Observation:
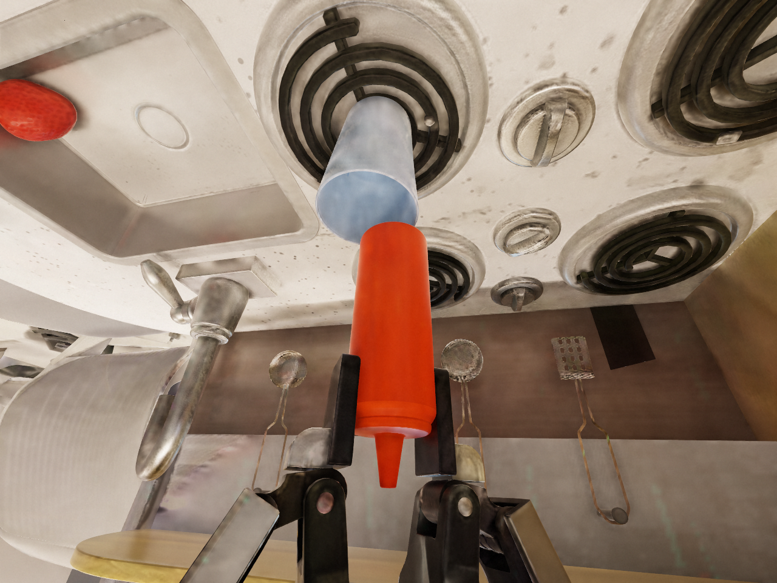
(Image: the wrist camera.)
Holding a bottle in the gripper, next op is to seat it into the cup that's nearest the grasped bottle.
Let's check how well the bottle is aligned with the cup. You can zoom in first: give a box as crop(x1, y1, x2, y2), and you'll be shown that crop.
crop(170, 120, 570, 520)
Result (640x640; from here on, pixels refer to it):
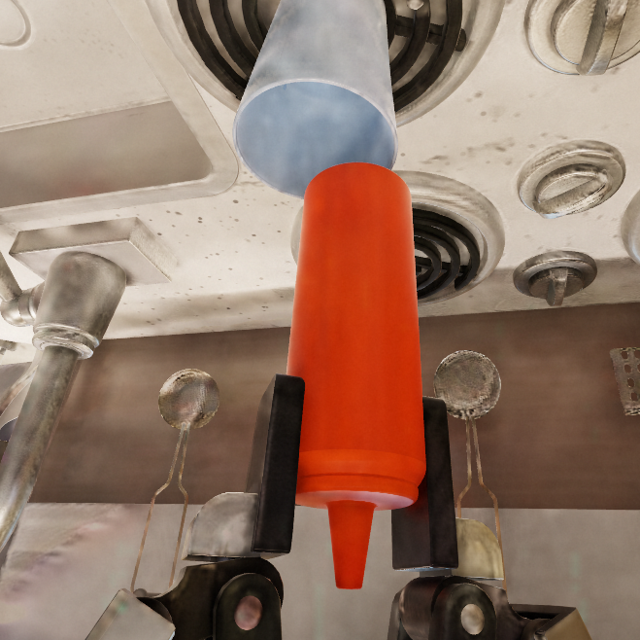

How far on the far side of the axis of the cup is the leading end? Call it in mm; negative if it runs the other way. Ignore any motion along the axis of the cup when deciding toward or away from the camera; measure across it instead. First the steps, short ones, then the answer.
Leading end at (357, 197), cup at (315, 147)
Gap along the axis ≈ 5.0 mm
Pushed straight in, it lands at (358, 185)
Its miss has a component of 33.9 px farther from the camera
Scale that way ≈ 2.31 px/mm
Offset = 33.9 / 2.31 = 14.7 mm
Answer: 14.7

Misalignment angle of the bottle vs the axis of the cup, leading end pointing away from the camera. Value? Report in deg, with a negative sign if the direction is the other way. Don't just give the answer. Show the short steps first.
If it were straight, the bottle would be seen about 49° from end-on
It's seen about 49° from end-on
Its back end leans 49 - 49 = 0°
Answer: 0

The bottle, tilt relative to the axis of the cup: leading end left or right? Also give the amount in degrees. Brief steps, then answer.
Leading end at (357, 197)
50 mm back along its center line: (354, 344)
If it were straight, that would be at (350, 345)
The difference has a component of 3.5 px right
At about 3.83 px/mm, that's 3.5 / 3.83 = 0.9 mm
Its back end leans asin(0.9 / 50) = 1° that way, so its leading end points left
Answer: left, 1°

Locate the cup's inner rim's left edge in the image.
(235, 141)

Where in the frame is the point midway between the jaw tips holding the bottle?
(354, 392)

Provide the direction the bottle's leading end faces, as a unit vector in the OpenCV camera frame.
[0.03, -0.84, 0.54]

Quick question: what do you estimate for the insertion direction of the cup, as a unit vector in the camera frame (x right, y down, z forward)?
[0.04, -0.85, 0.53]

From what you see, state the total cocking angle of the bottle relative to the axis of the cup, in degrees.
1°
